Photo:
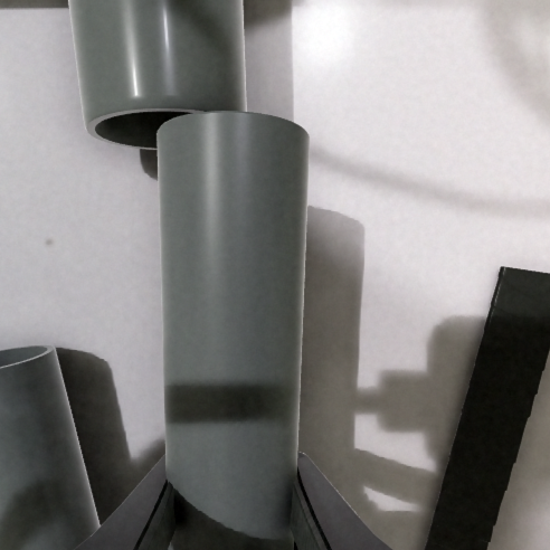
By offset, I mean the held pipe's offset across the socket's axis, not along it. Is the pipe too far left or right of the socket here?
right
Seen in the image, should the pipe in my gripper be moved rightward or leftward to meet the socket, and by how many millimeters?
Leftward, 12 mm
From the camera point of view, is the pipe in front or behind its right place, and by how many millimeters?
In front, 15 mm
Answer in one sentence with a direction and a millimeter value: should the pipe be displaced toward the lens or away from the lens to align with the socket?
It should be displaced 15 mm away from the lens.
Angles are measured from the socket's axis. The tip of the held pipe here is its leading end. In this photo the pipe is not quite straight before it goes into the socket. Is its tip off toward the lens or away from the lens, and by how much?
Away from the lens, 3°
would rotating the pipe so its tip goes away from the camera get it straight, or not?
no
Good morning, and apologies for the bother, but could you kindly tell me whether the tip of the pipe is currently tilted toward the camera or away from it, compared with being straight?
Away
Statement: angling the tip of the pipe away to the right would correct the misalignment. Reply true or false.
false
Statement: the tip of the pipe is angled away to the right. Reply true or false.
true
